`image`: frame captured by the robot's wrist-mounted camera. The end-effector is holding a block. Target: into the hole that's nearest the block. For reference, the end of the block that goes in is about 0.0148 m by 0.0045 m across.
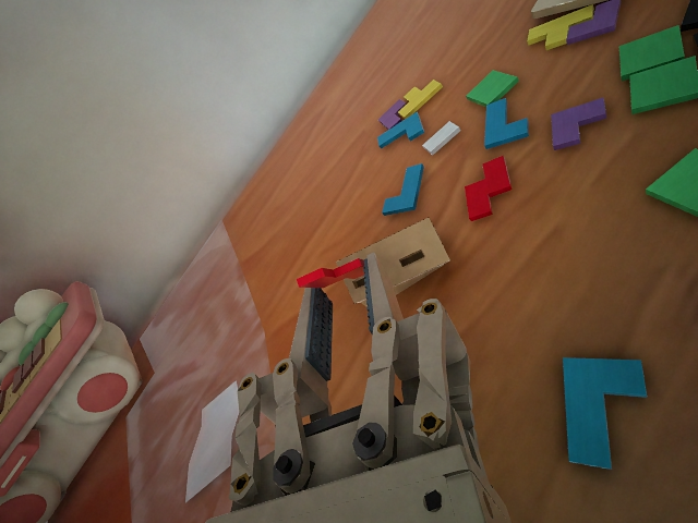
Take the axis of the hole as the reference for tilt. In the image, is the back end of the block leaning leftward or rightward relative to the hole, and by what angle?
Leftward, 8°
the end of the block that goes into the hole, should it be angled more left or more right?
left
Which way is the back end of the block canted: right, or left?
It's canted left.
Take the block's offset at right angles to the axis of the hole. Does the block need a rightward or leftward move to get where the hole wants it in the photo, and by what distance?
Leftward, 2.6 mm
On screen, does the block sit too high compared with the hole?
Yes
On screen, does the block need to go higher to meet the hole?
No
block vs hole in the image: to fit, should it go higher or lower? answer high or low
low
